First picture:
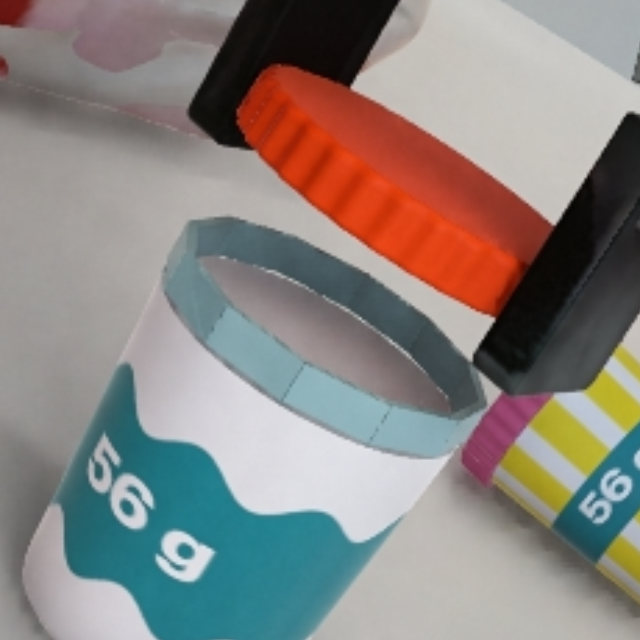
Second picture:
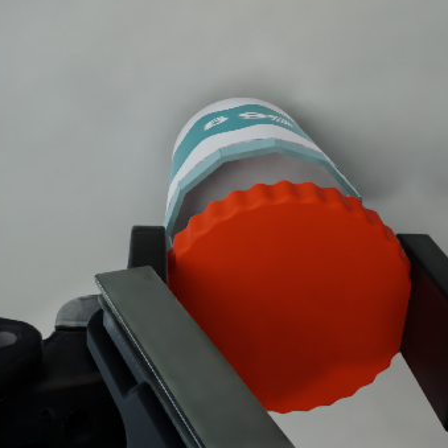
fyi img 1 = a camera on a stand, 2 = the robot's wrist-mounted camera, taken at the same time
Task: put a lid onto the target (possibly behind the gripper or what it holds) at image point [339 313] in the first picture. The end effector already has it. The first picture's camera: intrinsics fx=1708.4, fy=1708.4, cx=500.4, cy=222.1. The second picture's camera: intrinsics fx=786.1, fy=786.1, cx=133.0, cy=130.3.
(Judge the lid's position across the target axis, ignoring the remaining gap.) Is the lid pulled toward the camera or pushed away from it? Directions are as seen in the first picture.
pushed

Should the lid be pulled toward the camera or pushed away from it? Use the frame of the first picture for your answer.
pulled

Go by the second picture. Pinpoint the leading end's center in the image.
(280, 291)

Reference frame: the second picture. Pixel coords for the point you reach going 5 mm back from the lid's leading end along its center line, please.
(284, 305)

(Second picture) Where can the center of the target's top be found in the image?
(265, 242)

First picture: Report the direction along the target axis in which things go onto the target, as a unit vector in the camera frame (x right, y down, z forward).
[-0.52, 0.82, 0.21]

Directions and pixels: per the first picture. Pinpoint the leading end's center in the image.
(404, 221)

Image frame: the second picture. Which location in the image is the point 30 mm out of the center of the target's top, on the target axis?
(289, 315)

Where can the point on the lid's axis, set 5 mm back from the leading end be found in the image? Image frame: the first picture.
(425, 189)

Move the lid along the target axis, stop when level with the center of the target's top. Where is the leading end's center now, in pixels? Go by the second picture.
(270, 259)

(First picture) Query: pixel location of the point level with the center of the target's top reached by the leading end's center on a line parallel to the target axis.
(350, 308)

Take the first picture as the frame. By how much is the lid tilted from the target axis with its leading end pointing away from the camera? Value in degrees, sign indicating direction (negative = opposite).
-3

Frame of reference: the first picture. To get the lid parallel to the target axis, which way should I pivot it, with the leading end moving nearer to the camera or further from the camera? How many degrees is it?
3 deg further

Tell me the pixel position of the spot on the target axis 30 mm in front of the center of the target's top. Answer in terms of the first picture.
(458, 121)

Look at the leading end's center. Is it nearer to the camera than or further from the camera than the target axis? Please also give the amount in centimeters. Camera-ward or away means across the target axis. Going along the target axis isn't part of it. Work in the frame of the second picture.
0.4 cm further

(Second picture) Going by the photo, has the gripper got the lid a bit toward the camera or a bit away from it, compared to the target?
A bit away from the camera, 4 mm.

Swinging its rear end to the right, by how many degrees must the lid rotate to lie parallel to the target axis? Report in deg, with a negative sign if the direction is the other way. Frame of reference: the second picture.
1
